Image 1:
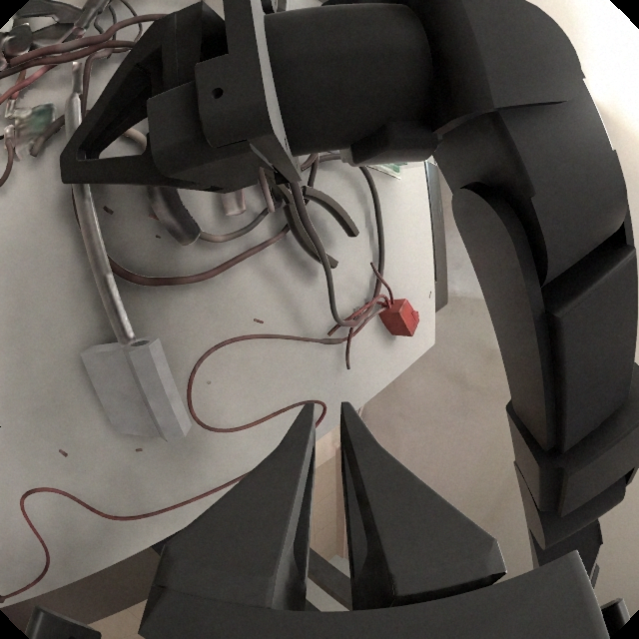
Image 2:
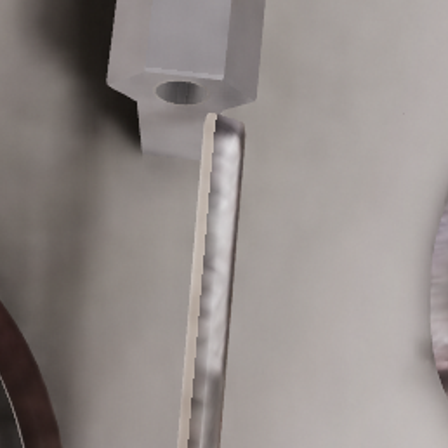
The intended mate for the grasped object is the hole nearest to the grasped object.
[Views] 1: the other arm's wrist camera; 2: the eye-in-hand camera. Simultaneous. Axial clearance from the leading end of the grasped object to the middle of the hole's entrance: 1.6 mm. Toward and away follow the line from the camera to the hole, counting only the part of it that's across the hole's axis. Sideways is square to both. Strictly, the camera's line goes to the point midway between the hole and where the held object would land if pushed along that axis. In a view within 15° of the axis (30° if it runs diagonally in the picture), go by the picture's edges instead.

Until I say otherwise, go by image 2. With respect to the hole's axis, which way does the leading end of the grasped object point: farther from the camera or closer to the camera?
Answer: Closer
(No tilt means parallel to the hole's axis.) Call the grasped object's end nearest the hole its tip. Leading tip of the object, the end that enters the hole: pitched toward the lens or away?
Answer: Toward the lens
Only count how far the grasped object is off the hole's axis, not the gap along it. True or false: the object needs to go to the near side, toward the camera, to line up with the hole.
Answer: True
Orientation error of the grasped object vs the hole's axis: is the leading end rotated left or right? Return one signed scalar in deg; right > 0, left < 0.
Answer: -0.8
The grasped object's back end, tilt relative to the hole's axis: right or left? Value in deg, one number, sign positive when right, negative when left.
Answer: 0.8
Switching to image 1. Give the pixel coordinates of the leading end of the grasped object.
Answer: (129, 345)
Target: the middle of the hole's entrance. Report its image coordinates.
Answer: (139, 343)
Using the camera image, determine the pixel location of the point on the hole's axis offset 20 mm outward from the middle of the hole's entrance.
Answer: (127, 303)
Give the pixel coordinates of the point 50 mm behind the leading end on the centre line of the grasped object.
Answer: (93, 242)
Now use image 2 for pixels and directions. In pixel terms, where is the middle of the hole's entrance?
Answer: (181, 93)
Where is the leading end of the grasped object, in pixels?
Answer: (225, 113)
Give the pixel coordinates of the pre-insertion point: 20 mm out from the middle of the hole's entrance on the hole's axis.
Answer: (165, 241)
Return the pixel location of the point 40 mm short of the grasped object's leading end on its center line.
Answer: (199, 416)
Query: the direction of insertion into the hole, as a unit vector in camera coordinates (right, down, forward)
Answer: [0.09, -0.96, 0.27]
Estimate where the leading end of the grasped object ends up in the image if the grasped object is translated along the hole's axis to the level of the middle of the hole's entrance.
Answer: (226, 101)
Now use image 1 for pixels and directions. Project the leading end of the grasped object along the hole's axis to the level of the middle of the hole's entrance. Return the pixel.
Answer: (130, 349)
